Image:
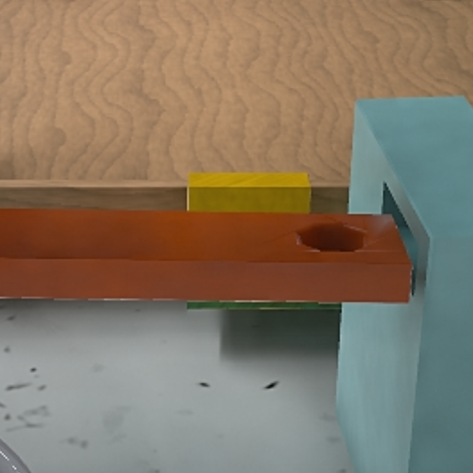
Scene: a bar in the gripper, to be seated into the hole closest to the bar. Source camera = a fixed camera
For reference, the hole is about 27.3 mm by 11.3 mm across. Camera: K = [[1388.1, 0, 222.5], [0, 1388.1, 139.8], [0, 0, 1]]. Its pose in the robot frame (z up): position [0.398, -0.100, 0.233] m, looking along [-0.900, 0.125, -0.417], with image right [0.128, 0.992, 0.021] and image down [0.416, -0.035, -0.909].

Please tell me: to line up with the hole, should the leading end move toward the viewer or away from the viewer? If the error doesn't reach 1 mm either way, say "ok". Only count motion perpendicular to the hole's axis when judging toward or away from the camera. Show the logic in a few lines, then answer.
Leading end at (400, 257), hole at (398, 236)
Gap along the axis ≈ 1.8 mm
Pushed straight in, it lands at (410, 256)
Its miss has a component of 10.7 px toward the viewer
Scale that way ≈ 1.31 px/mm
Offset = 10.7 / 1.31 = 8.2 mm
Answer: away

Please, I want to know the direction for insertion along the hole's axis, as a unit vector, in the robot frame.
[0.00, 1.00, 0.00]

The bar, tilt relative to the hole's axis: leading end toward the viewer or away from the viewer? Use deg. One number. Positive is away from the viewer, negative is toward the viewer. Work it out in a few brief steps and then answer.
If it were straight, the bar would be seen about 76° from end-on
It's seen about 80° from end-on
Its tail end leans 80 - 76 = 4° away from the viewer, so its leading end points toward the viewer
Answer: -4

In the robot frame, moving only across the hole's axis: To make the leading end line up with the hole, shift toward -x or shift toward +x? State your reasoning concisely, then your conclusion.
Move toward the bottom of the picture ≈ -3.9 mm, along [0.49, 0.00, -0.87]
Move away from the viewer ≈ 8.1 mm, along [-0.87, 0.00, -0.49]
x: -3.9 × 0.49 + 8.1 × -0.87 = -9.0 mm
Answer: -x

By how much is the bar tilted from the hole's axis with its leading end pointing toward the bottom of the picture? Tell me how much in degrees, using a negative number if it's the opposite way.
3

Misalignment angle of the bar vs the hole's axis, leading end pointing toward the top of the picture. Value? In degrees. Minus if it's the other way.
-3

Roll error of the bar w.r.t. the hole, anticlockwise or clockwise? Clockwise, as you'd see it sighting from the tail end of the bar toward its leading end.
anticlockwise

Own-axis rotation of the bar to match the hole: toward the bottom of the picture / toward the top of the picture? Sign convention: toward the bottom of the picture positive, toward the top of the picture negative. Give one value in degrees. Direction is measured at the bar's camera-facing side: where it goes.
6

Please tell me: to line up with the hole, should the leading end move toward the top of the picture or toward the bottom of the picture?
up

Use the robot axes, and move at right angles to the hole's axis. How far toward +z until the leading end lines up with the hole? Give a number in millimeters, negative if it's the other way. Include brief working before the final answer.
Move toward the bottom of the picture ≈ -3.9 mm, along [0.49, 0.00, -0.87]
Move away from the viewer ≈ 8.1 mm, along [-0.87, 0.00, -0.49]
z: -3.9 × -0.87 + 8.1 × -0.49 = -0.6 mm
Answer: -0.6

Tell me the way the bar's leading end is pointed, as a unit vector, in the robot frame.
[0.10, 1.00, -0.02]
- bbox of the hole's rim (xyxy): [380, 179, 418, 298]
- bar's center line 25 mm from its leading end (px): (268, 255)
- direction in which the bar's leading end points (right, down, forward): [1.00, 0.02, 0.05]
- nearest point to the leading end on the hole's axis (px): (389, 237)
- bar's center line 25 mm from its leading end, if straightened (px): (269, 263)
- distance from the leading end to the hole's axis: 9.0 mm
